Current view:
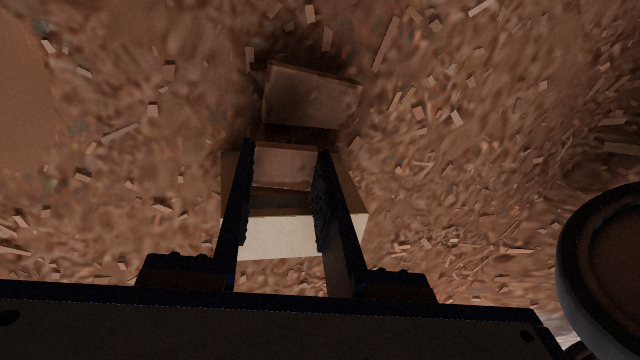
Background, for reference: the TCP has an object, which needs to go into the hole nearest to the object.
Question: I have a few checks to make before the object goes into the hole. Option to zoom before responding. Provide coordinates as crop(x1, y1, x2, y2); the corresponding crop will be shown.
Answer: crop(210, 130, 350, 270)
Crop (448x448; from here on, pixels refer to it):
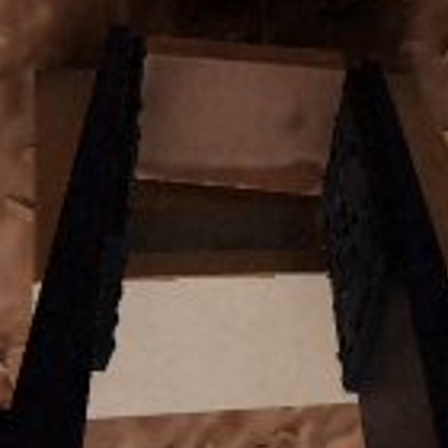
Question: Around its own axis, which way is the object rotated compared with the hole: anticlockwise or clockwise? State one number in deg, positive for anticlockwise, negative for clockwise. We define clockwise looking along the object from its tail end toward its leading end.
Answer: -8
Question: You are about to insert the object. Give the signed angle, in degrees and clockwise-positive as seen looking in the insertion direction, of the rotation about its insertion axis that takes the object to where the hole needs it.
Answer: -8°
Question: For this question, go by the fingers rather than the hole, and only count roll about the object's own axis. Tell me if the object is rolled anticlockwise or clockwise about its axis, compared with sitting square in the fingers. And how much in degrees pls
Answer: clockwise, 2°
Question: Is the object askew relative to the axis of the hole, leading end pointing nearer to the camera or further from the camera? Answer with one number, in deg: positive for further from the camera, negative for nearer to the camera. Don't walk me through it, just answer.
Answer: -9
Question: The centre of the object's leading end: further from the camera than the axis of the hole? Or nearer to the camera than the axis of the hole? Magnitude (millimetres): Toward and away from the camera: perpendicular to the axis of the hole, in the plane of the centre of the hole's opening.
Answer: further, 2 mm
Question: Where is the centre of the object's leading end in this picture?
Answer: [226, 178]
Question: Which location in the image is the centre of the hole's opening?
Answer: [219, 228]
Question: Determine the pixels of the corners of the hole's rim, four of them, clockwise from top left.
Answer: [108, 209], [317, 205], [330, 248], [111, 253]
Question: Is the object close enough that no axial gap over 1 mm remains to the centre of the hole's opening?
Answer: no
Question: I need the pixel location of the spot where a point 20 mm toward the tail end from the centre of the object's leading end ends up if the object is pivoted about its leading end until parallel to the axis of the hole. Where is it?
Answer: [236, 80]
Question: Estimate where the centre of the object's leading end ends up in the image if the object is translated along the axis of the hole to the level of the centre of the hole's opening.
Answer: [221, 221]
